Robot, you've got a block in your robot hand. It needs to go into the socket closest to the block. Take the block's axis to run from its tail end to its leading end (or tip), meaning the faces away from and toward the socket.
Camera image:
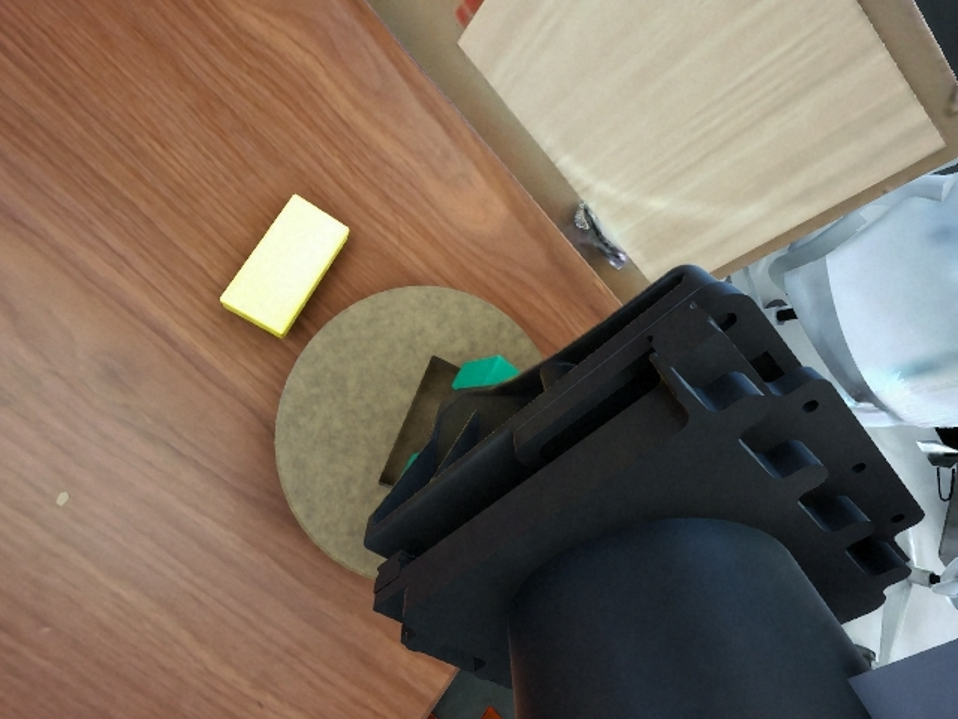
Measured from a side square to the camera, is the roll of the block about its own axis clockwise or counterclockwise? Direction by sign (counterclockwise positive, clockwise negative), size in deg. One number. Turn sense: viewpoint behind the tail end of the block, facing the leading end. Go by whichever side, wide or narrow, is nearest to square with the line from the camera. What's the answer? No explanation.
-25

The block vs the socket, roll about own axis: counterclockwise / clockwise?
Clockwise

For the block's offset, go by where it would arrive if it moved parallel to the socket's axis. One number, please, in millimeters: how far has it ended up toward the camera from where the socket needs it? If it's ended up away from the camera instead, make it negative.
-6.3 mm

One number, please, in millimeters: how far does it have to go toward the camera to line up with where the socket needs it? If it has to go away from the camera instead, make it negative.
+6.3 mm

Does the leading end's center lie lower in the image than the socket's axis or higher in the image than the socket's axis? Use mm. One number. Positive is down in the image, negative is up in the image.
+1.2

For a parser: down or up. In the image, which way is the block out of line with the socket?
down

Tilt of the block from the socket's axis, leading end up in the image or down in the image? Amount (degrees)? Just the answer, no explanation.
Down, 2 degrees

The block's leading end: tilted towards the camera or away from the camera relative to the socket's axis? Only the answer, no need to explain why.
Towards

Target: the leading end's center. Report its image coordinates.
[457, 435]

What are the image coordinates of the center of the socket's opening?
[436, 429]

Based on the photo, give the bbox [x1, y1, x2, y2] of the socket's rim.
[377, 354, 489, 507]

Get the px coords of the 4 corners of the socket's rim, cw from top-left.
[432, 354], [489, 382], [441, 507], [377, 484]

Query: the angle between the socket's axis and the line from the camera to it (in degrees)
18 degrees

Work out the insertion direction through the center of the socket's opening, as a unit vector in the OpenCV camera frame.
[-0.39, 0.10, 0.92]

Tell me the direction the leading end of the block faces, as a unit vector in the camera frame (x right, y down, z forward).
[-0.52, 0.10, 0.85]

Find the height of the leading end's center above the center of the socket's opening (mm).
10.9 mm

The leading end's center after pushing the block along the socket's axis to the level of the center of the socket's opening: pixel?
[449, 434]

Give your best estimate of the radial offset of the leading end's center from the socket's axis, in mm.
6.4 mm

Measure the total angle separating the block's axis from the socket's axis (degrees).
8 degrees
